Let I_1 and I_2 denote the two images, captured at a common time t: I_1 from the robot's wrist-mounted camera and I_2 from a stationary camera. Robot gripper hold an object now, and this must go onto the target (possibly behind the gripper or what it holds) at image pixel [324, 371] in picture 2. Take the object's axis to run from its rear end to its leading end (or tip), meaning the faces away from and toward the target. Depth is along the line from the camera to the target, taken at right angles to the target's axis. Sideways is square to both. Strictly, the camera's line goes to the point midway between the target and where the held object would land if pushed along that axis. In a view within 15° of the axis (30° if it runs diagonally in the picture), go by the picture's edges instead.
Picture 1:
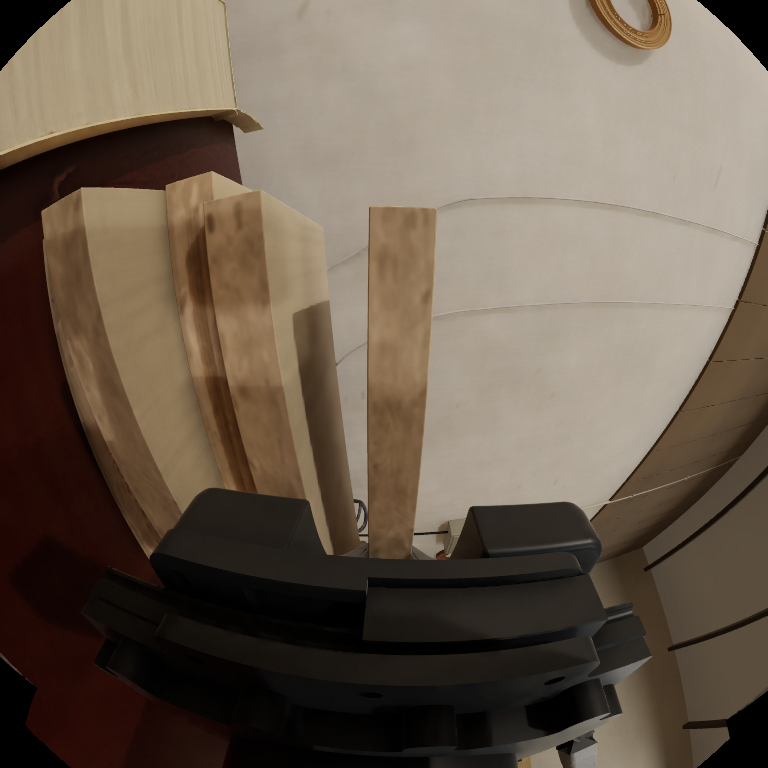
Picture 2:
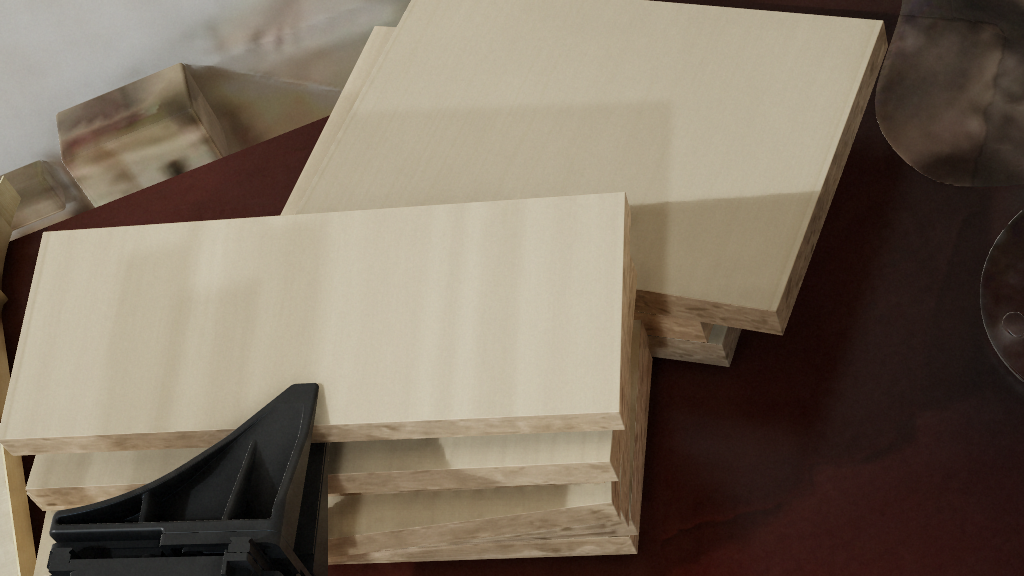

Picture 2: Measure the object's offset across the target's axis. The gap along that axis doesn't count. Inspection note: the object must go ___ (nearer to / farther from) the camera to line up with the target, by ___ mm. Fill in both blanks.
Nearer to, 2.6 mm
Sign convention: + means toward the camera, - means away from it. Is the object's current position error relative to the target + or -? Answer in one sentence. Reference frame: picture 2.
The error is -.
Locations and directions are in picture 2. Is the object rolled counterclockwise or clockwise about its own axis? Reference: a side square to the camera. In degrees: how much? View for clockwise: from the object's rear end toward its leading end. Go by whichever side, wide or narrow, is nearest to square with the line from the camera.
Clockwise, 32°
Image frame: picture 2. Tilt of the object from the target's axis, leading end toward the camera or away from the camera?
Away
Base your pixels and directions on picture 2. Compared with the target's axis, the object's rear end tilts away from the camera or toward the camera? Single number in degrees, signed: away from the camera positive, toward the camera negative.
-7
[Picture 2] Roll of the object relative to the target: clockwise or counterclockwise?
Counterclockwise
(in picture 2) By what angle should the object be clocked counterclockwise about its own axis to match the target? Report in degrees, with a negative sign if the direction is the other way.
-2
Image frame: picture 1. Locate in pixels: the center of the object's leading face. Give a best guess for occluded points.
[378, 499]
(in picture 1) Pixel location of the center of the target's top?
[339, 502]
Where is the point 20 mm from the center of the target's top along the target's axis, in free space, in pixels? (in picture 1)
[377, 500]
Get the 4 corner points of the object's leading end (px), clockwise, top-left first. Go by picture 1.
[368, 205], [389, 229], [381, 568], [371, 677]
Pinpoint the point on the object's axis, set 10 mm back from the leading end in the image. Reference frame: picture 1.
[396, 500]
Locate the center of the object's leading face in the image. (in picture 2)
[321, 334]
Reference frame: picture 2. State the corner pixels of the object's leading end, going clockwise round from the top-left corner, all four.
[57, 250], [631, 211], [625, 430], [12, 456]
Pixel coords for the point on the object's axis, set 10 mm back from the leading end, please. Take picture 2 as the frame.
[315, 322]
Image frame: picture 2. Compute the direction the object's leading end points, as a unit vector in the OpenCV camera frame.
[0.20, 0.51, 0.83]
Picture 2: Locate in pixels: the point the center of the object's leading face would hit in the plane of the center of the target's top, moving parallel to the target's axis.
[337, 358]
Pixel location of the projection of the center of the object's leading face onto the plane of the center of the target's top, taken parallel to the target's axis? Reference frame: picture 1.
[342, 501]
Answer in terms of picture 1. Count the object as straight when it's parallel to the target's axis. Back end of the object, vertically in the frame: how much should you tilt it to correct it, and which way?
7°, up
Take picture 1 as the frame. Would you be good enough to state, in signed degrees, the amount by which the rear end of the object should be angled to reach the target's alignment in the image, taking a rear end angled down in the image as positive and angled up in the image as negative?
-7°
